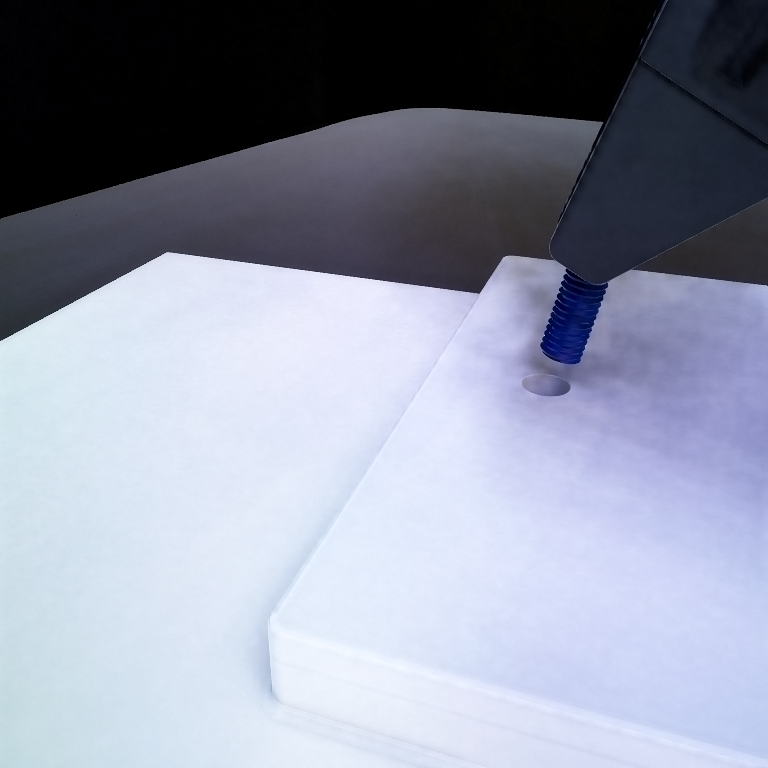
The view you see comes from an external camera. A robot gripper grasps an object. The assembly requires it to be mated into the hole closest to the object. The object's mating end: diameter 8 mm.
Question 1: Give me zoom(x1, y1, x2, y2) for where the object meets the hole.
zoom(440, 220, 620, 400)
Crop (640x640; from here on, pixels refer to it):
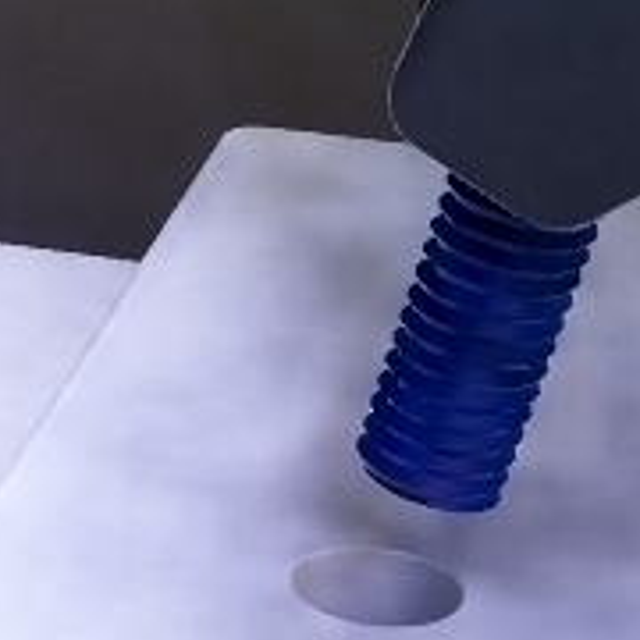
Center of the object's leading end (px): x=426, y=475
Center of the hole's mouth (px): x=376, y=584
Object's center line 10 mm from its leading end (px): x=485, y=307
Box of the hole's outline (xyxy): [292, 546, 462, 624]
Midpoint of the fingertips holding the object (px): x=494, y=144
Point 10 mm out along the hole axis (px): x=398, y=414
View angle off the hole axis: 63°
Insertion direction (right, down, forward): [-0.01, 0.88, 0.47]
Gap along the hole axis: 5.7 mm
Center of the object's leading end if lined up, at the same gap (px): x=388, y=488
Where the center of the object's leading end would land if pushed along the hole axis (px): x=413, y=570
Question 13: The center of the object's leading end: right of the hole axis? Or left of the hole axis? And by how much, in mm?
Right, 1.8 mm
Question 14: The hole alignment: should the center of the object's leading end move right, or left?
Left
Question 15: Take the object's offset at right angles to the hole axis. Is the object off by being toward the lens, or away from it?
Away from the lens, 2.2 mm.
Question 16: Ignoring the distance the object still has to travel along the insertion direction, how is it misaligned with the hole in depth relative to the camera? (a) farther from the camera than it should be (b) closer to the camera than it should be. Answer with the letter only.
a
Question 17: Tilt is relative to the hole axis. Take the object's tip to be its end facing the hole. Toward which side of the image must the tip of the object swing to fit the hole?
Right
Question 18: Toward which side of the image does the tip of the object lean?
Left
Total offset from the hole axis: 2.9 mm
